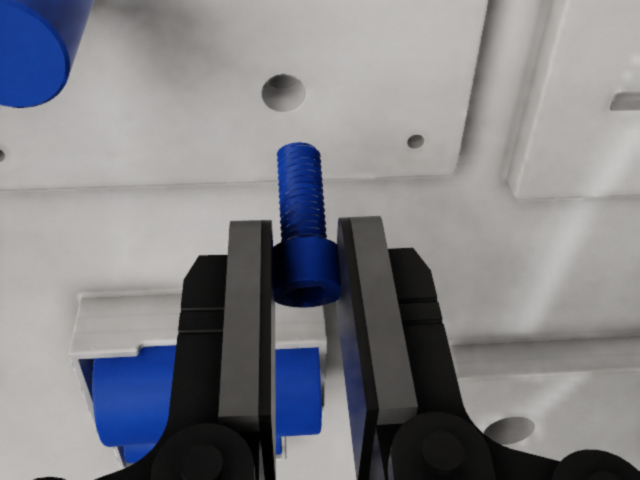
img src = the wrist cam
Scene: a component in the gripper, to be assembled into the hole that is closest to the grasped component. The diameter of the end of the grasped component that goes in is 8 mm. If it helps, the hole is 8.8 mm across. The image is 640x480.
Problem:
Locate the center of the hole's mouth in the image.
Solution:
(283, 94)

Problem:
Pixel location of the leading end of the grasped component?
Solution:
(298, 153)

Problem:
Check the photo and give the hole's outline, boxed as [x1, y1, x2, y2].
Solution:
[262, 75, 305, 112]

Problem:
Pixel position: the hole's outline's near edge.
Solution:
(282, 74)

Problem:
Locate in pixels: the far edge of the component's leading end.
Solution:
(299, 165)

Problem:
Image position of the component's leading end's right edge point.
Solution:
(320, 152)

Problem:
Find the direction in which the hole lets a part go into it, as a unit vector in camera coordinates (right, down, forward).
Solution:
[-0.08, -0.69, 0.72]

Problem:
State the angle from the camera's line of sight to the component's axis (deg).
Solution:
57

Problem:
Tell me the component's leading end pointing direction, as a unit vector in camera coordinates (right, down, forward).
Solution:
[-0.07, -0.89, 0.44]

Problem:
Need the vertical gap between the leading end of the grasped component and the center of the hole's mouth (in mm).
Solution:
20.7

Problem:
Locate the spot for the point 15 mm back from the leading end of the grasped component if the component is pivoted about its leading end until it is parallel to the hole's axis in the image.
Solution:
(303, 206)

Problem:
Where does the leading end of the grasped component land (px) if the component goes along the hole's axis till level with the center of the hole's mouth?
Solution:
(293, 93)

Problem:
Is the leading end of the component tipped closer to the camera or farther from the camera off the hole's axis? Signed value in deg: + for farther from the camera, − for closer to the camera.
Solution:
-20

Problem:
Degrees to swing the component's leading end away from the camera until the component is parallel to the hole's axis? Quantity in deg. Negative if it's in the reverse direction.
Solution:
20

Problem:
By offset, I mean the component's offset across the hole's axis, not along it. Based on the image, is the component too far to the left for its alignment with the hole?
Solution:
No

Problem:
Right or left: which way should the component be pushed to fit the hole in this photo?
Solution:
It should be pushed to the left.
